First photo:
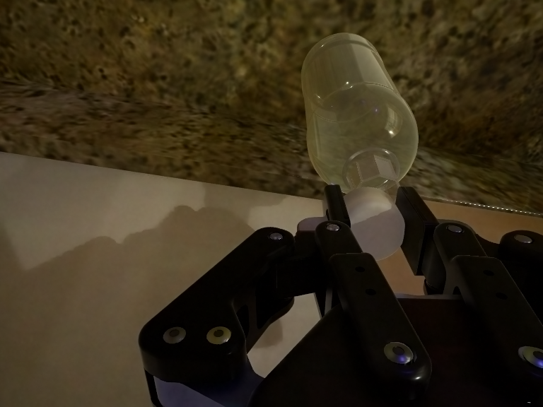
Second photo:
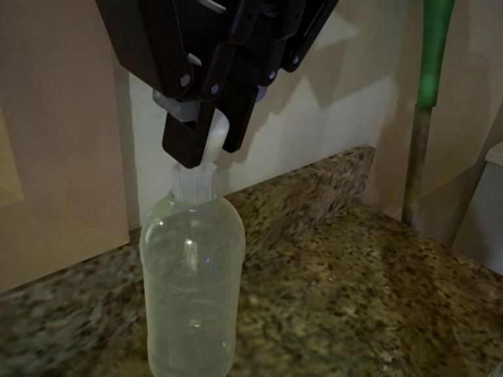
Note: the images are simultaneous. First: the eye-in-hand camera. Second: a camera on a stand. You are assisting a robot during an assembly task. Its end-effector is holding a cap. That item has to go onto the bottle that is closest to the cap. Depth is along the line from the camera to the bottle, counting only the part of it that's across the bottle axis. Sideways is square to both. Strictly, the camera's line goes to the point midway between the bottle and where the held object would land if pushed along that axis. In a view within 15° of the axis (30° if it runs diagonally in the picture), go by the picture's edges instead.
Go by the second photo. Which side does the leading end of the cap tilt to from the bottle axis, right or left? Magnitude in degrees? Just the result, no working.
15 degrees left

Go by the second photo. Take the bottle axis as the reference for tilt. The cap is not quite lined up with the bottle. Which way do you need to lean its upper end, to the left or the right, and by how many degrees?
To the left, 15°

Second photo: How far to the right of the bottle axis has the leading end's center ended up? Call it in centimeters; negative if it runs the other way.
-0.04

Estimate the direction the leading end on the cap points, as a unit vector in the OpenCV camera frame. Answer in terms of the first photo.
[0.07, -0.35, 0.93]

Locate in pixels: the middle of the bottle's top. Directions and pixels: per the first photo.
x=377, y=194

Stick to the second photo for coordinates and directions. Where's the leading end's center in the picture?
x=194, y=145

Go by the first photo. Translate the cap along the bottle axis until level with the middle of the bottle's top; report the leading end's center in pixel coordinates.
x=362, y=205

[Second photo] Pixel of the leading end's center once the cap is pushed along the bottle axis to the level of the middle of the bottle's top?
x=193, y=159

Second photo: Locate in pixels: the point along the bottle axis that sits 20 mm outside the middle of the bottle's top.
x=195, y=130

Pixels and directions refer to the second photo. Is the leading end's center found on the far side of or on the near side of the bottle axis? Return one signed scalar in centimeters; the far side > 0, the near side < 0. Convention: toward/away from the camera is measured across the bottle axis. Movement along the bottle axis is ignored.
0.88

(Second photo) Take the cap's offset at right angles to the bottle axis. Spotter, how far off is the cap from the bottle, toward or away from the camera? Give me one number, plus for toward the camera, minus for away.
-8.8 mm

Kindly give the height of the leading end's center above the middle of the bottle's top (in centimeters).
0.77

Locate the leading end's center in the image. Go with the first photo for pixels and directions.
x=365, y=215

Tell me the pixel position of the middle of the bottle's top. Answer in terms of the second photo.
x=194, y=166

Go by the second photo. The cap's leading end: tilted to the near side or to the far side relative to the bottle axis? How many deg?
12 degrees to the far side

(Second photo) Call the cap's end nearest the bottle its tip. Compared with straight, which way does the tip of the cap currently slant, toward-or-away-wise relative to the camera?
Away from the camera
